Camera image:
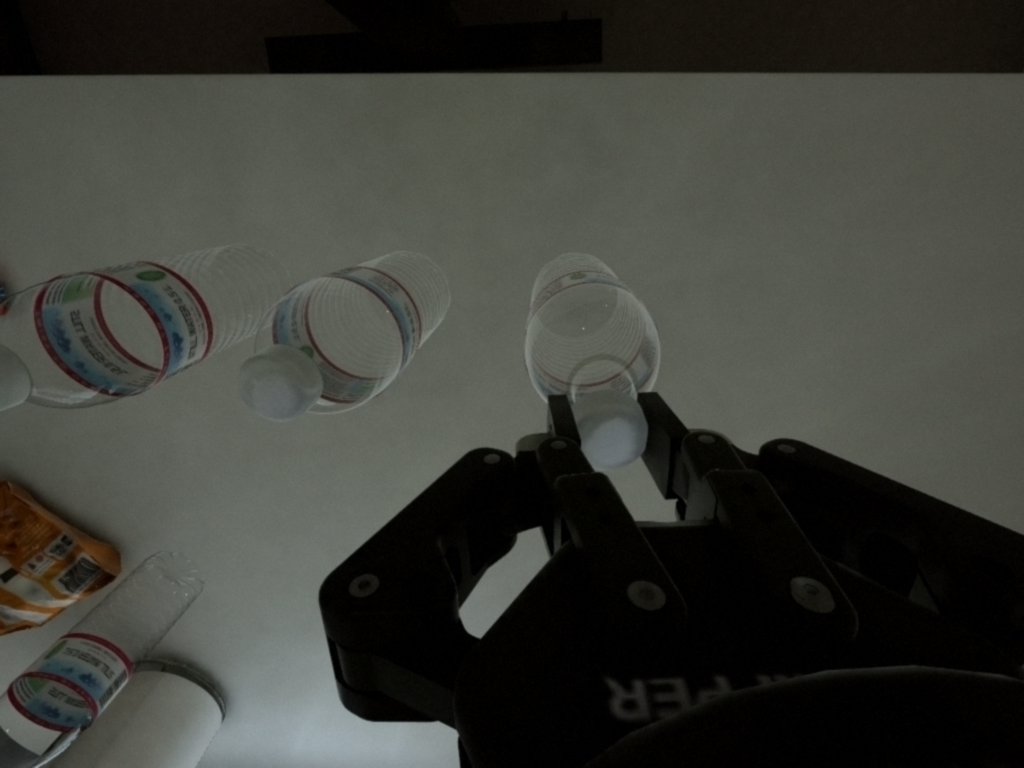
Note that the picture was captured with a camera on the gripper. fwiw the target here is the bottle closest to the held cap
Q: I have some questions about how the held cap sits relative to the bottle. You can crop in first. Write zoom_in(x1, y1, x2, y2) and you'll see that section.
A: zoom_in(520, 370, 670, 520)
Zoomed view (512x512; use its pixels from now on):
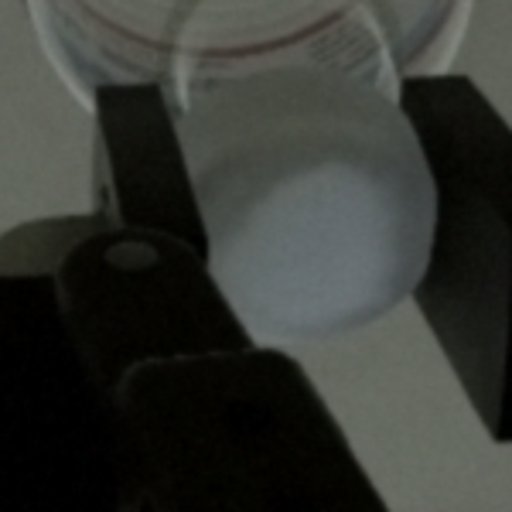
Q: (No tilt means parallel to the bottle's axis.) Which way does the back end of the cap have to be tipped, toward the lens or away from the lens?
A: Toward the lens
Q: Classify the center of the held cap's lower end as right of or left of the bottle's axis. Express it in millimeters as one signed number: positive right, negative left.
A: -3
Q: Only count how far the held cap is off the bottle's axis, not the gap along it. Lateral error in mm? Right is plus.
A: -3 mm
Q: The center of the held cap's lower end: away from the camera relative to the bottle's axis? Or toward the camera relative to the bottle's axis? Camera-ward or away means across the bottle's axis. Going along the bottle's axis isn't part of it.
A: Away
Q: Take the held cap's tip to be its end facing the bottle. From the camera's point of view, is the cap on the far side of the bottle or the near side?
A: The far side
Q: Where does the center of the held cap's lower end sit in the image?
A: (284, 178)
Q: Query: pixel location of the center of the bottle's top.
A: (291, 103)
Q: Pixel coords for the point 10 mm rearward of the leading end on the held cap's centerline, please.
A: (302, 236)
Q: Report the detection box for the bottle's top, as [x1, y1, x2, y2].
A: [185, 5, 400, 197]
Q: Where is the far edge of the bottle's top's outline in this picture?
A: (318, 194)
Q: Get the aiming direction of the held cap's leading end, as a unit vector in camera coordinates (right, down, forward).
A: [-0.01, -0.50, 0.86]
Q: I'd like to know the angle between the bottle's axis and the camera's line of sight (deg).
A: 26
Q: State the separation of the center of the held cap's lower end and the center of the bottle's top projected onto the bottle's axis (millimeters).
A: 3
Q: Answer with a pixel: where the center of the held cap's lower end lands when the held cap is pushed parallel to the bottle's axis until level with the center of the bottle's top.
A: (280, 164)
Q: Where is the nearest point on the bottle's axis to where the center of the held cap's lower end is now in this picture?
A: (295, 116)
